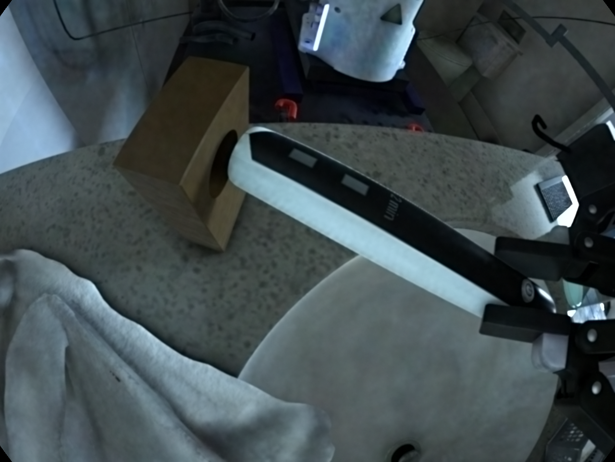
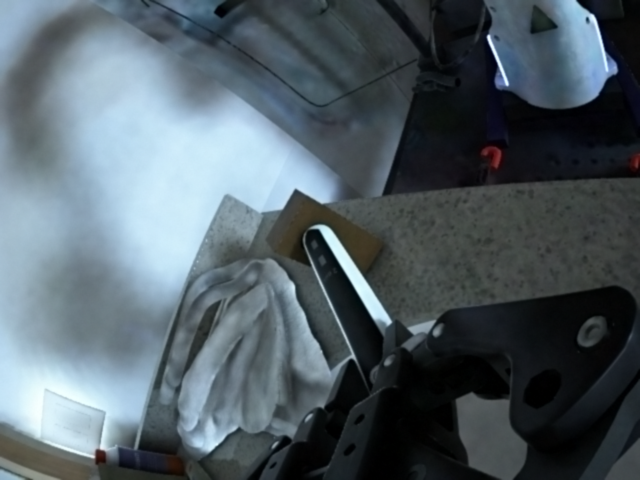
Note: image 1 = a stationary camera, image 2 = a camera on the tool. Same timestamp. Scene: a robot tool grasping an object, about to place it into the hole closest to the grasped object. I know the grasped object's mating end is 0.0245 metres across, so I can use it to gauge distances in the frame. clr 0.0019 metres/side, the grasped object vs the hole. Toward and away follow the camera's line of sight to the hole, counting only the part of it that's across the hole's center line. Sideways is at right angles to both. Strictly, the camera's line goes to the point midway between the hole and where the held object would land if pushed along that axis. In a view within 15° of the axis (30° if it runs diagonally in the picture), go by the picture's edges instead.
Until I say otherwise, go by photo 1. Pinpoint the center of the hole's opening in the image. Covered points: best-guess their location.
(224, 164)
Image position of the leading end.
(244, 154)
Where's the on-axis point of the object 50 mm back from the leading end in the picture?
(368, 215)
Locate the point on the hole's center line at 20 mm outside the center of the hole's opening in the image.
(272, 179)
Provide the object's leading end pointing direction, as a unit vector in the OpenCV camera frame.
[-0.89, -0.46, 0.03]
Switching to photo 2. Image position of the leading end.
(317, 236)
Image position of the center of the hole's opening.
(316, 239)
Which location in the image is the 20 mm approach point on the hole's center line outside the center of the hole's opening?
(328, 250)
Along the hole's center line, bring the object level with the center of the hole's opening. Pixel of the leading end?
(313, 233)
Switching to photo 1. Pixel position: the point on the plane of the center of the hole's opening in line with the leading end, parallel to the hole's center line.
(226, 149)
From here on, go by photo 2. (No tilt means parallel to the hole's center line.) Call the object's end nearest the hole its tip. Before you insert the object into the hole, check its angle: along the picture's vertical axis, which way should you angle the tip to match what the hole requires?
Down
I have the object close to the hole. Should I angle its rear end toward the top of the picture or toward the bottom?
Top
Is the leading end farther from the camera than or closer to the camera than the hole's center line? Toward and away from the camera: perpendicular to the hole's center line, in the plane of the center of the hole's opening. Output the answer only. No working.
closer
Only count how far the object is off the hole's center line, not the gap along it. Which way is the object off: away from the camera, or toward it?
toward
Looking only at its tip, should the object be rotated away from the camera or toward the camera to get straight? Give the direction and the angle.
Toward the camera, 2°
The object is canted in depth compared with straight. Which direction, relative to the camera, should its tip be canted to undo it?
Toward the camera
